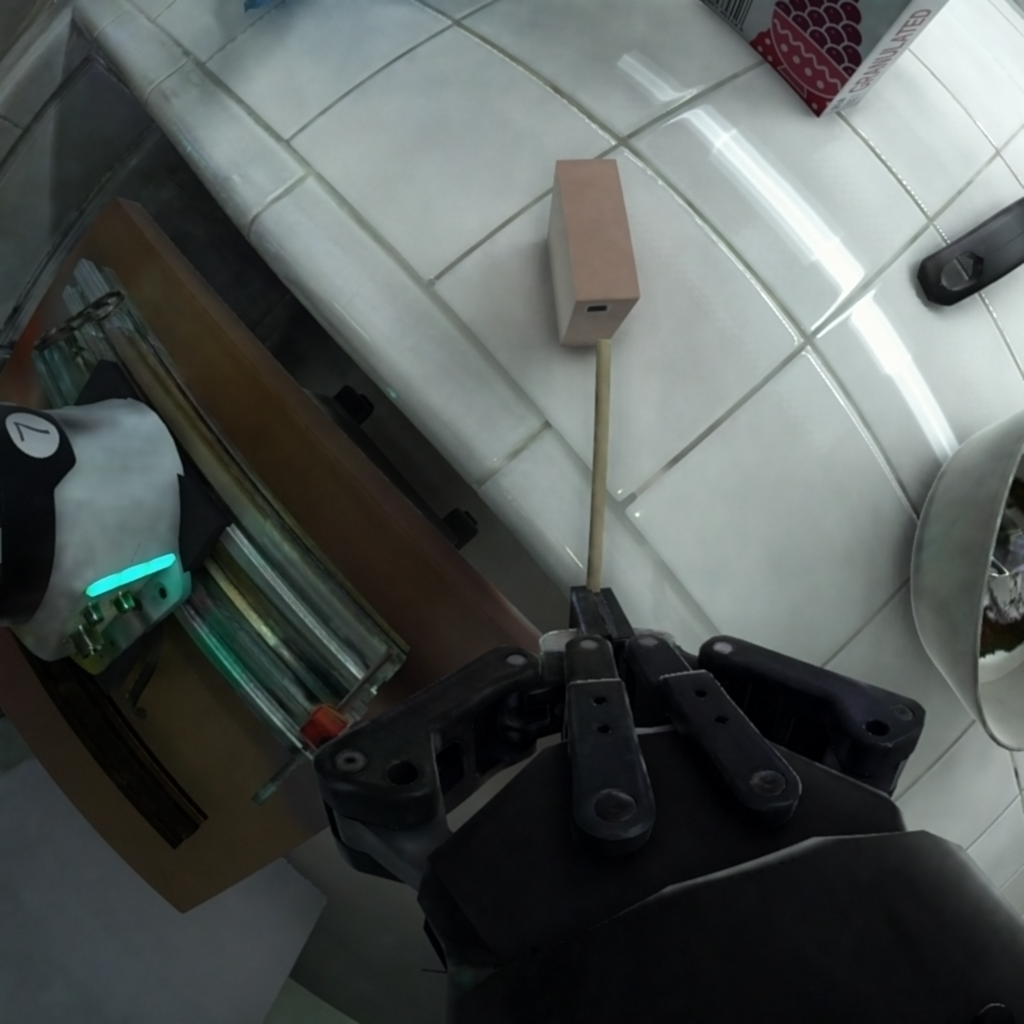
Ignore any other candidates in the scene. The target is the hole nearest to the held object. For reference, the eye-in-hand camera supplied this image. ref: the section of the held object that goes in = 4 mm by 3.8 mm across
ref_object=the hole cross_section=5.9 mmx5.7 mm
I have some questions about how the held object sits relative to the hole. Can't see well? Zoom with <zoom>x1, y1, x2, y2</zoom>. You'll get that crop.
<zoom>500, 260, 690, 450</zoom>
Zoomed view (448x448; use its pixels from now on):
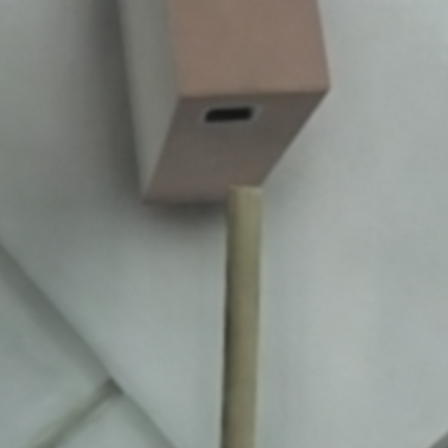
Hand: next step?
Tilt the held object's back end 7.8° right and 14.6° closer to the camera, pivoting on its leading end. Twist it 4.7° clockwise, as seen from its back end. Then guide it straight in.
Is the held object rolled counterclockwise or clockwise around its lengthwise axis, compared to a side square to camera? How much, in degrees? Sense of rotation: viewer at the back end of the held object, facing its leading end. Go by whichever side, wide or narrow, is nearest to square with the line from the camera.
Hard to tell from this view: somewhere between 19.0° clockwise and 14.0° counterclockwise. A closer look or another angle would help.
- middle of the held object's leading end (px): (244, 187)
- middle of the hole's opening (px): (230, 114)
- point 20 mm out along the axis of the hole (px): (249, 277)
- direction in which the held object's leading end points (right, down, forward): [-0.01, -0.94, -0.35]
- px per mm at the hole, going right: 8.4
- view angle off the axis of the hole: 73.3°
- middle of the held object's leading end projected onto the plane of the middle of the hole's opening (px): (235, 114)
